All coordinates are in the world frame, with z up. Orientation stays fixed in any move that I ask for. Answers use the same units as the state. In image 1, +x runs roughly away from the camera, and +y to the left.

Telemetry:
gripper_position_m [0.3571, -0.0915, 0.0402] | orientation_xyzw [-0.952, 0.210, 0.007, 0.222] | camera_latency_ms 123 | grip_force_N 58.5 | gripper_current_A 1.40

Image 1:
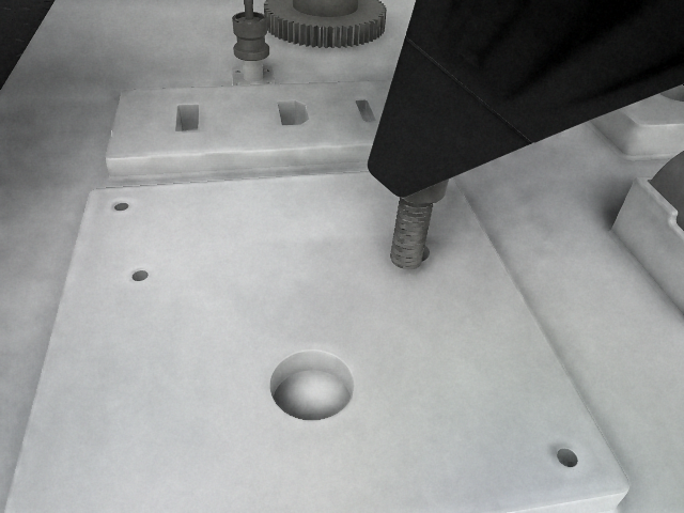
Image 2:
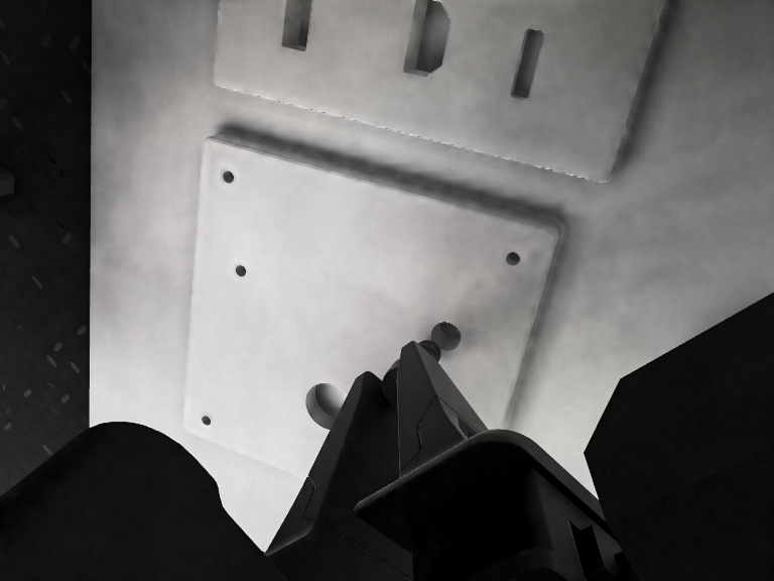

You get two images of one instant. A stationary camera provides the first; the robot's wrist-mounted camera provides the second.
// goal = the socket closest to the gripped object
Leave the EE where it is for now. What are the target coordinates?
[0.3571, -0.0915, 0.0402]
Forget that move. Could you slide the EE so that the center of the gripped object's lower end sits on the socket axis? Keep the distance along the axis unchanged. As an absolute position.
[0.3637, -0.0935, 0.0402]
